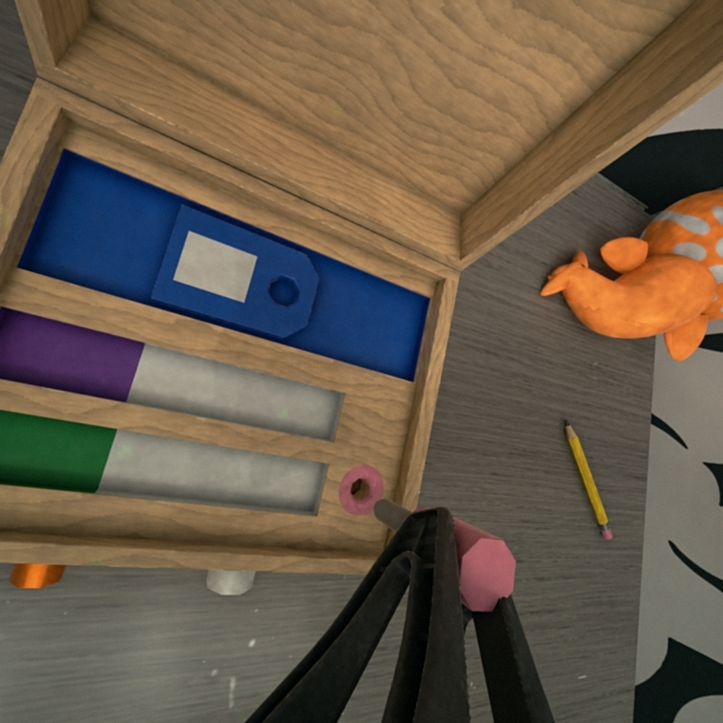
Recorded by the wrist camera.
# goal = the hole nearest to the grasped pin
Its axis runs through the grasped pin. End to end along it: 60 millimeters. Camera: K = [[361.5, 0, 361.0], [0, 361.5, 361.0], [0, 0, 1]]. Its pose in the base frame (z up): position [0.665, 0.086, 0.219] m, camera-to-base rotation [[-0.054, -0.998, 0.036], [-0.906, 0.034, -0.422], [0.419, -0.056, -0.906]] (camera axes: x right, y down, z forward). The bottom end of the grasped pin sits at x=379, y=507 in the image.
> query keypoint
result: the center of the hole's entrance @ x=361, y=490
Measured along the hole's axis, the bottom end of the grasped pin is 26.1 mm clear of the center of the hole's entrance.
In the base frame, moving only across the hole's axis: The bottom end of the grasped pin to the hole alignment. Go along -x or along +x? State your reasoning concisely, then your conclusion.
Move right ≈ 4.8 mm, along [-0.06, -1.00, 0.00]
Move toward the bottom of the picture ≈ 1.1 mm, along [-1.00, 0.06, 0.00]
x: 4.8 × -0.06 + 1.1 × -1.0 = -1.4 mm
Answer: -x
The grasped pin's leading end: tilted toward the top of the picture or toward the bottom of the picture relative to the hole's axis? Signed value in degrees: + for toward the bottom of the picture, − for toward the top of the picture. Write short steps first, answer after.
Leading end at x=379, y=507
50 mm back along its center line: x=461, y=557
If it were straight, that would be at x=473, y=569
The difference has a component of 14.6 px toward the top of the picture
At about 4.18 px/mm, that's 14.6 / 4.18 = 3.5 mm
Its tail end leans asin(3.5 / 50) = 4° that way, so its leading end points toward the bottom of the picture
Answer: 4
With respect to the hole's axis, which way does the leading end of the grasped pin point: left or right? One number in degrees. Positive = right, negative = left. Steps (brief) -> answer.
Leading end at x=379, y=507
50 mm back along its center line: x=461, y=557
If it were straight, that would be at x=473, y=569
The difference has a component of 11.5 px left
At about 3.29 px/mm, that's 11.5 / 3.29 = 3.5 mm
Its tail end leans asin(3.5 / 50) = 4° that way, so its leading end points right
Answer: 4
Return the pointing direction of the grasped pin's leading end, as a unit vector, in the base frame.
[-0.07, -0.07, -1.00]
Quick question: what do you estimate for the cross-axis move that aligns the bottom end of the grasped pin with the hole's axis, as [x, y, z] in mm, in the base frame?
[-1.4, -4.7, 0.0]
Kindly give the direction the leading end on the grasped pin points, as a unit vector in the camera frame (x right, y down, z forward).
[-0.35, 0.13, 0.93]
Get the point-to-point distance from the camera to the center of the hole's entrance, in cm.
17.1 cm
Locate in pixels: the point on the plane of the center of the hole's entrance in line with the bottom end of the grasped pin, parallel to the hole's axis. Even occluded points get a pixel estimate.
x=352, y=488
